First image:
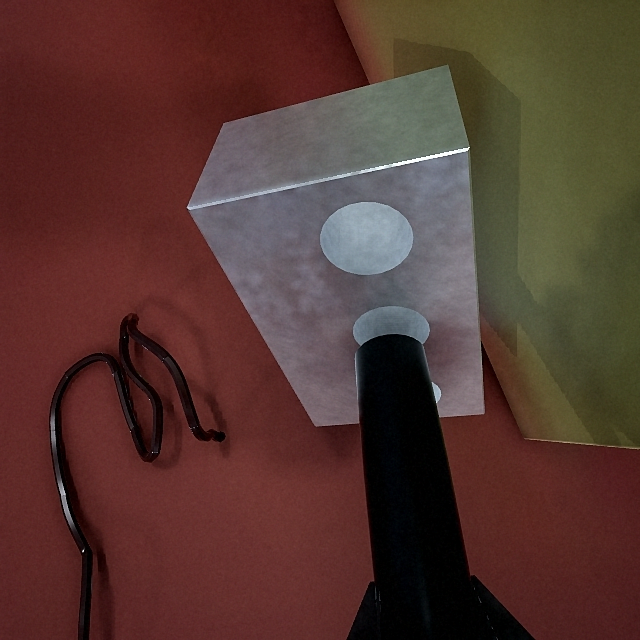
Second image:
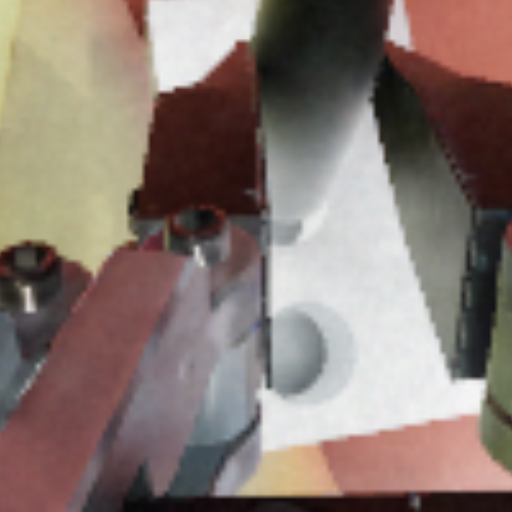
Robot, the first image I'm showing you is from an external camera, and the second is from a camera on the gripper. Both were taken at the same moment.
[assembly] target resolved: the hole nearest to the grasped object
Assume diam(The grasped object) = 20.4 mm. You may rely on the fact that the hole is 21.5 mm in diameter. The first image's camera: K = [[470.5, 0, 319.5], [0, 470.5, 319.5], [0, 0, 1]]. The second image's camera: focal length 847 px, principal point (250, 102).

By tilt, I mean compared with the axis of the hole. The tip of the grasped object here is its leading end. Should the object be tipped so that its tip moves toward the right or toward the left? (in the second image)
Its tip should move toward the left.
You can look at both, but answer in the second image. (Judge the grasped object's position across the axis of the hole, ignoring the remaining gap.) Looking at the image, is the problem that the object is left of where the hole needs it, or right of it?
It's right of it.
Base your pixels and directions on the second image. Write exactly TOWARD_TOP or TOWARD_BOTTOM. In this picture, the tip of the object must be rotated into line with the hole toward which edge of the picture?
TOWARD_TOP
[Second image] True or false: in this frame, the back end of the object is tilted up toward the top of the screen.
True
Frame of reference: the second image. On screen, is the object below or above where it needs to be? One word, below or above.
above
